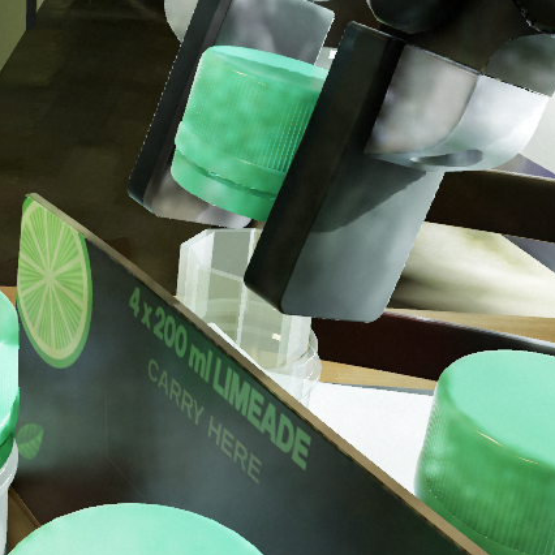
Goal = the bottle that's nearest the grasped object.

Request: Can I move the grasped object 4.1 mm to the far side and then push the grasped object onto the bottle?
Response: No. Tilt the grasped object's top 10 degrees left and 4 degrees to the near side, pivoting on its lower end. Then make that move, and guide it straight on.
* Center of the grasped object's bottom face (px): (254, 193)
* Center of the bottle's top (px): (249, 253)
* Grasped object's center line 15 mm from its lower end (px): (284, 94)
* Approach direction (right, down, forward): [-0.07, 0.94, 0.33]
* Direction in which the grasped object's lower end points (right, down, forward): [-0.26, 0.93, 0.27]
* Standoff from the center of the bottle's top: 11.3 mm
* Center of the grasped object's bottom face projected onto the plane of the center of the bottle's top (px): (246, 264)
